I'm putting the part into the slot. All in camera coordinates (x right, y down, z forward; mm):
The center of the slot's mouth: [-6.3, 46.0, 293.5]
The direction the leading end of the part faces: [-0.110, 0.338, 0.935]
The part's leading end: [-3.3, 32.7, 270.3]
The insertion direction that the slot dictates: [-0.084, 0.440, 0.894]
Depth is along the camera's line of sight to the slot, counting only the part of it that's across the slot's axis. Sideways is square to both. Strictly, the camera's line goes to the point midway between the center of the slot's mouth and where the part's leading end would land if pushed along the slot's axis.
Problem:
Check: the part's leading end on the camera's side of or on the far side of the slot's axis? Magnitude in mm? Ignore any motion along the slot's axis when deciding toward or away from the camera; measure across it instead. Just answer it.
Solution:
Far side, 2 mm
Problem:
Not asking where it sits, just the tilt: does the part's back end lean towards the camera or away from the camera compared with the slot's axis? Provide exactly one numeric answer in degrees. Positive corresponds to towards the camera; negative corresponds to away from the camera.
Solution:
6
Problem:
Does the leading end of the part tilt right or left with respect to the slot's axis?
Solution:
Left
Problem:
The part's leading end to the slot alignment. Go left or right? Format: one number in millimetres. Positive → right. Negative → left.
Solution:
0
